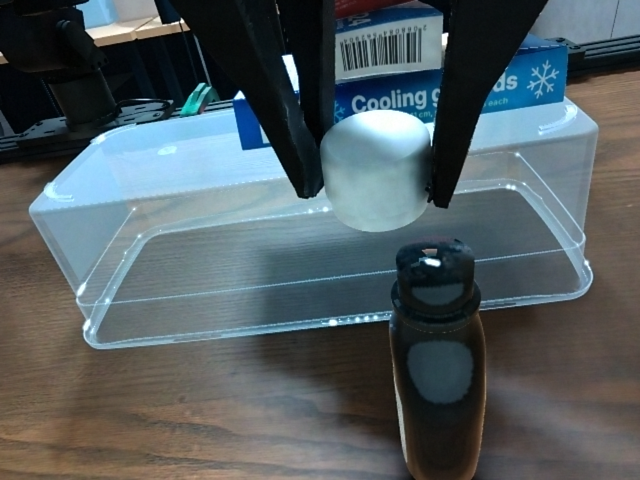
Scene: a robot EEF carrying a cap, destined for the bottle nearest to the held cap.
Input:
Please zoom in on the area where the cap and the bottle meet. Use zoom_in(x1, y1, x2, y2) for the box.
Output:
zoom_in(260, 90, 520, 350)
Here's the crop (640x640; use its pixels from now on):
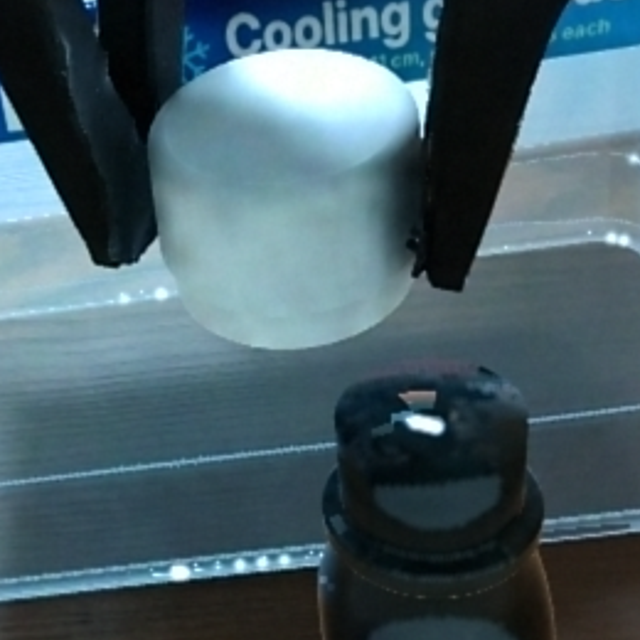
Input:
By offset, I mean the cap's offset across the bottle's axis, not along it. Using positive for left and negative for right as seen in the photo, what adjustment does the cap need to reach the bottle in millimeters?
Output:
-15.5 mm
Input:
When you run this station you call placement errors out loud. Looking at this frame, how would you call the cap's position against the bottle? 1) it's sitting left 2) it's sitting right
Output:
1
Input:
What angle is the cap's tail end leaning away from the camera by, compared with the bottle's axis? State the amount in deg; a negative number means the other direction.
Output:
-8.4
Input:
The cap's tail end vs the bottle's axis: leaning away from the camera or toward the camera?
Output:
toward
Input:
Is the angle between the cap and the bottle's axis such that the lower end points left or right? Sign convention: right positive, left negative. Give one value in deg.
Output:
-0.4
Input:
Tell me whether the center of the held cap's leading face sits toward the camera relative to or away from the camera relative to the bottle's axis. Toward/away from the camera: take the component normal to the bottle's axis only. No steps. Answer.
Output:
away
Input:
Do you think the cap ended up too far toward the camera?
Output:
No
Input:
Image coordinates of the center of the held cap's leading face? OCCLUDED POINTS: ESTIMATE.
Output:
x=294, y=266
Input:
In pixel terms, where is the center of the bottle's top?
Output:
x=429, y=413
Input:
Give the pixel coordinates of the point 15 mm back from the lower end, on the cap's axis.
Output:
x=283, y=163
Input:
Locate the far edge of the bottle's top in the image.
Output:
x=422, y=356
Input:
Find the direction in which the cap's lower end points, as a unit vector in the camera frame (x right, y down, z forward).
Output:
[0.17, 0.69, 0.70]
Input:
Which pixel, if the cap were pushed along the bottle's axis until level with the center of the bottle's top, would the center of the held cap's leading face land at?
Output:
x=307, y=407
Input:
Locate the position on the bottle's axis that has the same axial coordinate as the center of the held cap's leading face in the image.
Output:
x=427, y=268
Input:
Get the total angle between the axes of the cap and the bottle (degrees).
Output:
8.4
